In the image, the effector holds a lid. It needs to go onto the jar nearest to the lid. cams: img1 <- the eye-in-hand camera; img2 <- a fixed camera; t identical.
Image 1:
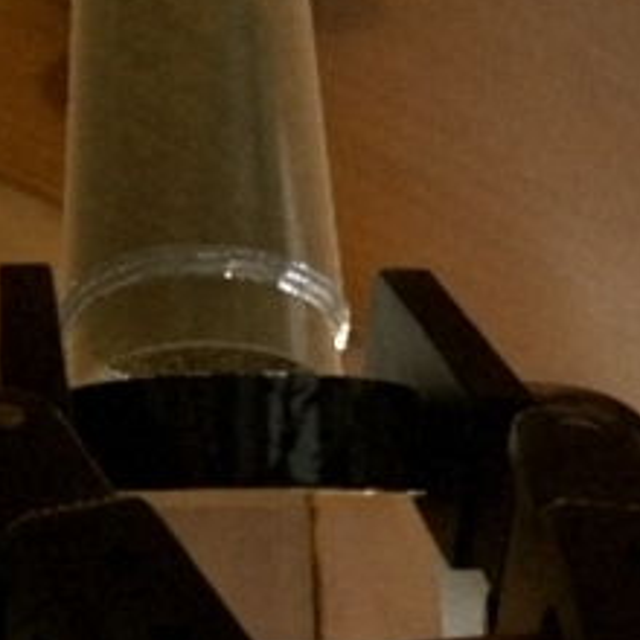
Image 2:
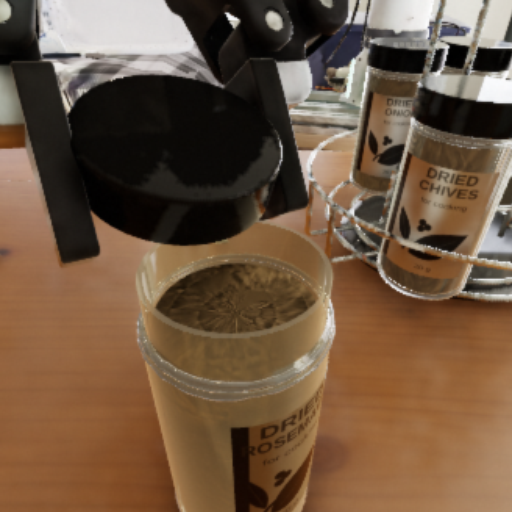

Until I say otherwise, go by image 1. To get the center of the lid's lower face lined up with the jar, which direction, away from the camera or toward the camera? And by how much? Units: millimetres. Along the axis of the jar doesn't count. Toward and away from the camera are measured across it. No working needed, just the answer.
away, 25.8 mm

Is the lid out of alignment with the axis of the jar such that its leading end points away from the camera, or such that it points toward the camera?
toward

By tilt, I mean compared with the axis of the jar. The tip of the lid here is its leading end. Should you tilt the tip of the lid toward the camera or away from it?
away

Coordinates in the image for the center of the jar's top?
[203, 408]

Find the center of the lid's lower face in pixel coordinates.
[229, 397]

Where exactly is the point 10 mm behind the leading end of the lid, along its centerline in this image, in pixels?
[233, 480]

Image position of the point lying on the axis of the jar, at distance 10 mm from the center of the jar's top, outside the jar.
[206, 472]

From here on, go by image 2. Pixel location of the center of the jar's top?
[235, 266]

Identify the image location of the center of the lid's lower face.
[177, 173]

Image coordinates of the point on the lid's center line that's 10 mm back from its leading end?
[180, 137]

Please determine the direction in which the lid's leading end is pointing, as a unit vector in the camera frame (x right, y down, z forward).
[-0.23, 0.62, 0.75]

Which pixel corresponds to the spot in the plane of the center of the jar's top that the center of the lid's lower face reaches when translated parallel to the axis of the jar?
[182, 215]

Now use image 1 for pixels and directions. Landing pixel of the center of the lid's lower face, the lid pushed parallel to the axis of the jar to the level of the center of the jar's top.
[225, 319]

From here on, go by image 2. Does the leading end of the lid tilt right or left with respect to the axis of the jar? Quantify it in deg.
left, 10°
